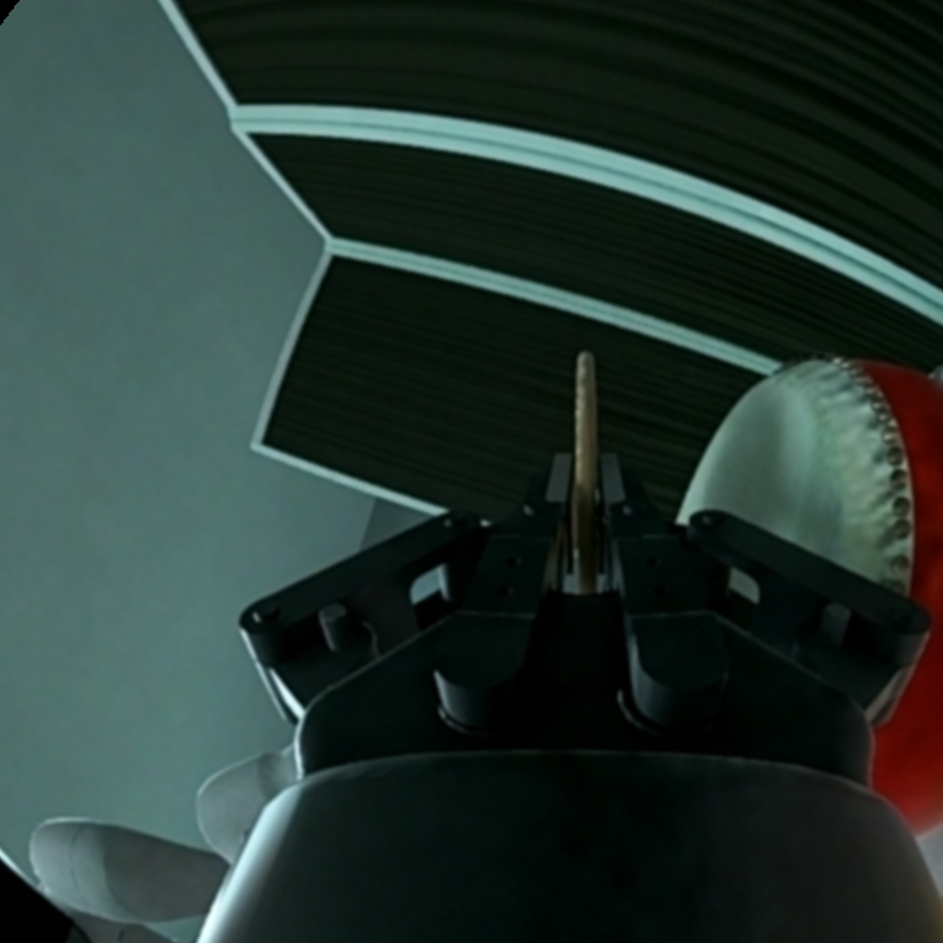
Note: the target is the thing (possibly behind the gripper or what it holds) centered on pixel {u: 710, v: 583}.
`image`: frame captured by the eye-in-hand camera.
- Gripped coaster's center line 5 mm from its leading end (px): [581, 546]
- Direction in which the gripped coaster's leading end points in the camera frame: [1.00, -0.01, 0.02]
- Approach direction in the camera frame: [0.96, 0.28, 0.05]

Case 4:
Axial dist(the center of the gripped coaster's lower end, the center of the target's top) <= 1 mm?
No
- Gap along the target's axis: 54.2 mm
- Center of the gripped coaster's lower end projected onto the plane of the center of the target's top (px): [714, 578]

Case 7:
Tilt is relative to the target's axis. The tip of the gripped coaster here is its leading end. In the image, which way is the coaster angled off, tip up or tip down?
Tip up

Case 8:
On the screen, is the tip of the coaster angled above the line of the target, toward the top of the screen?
Yes

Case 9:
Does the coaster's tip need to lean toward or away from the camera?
It needs to lean away from the camera.

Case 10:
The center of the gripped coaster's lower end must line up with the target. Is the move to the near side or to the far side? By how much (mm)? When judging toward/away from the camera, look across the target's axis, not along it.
Hard to tell from this view: somewhere between 0.0 mm and 11.0 mm to the far side. I'd look again from closer, or from another side.
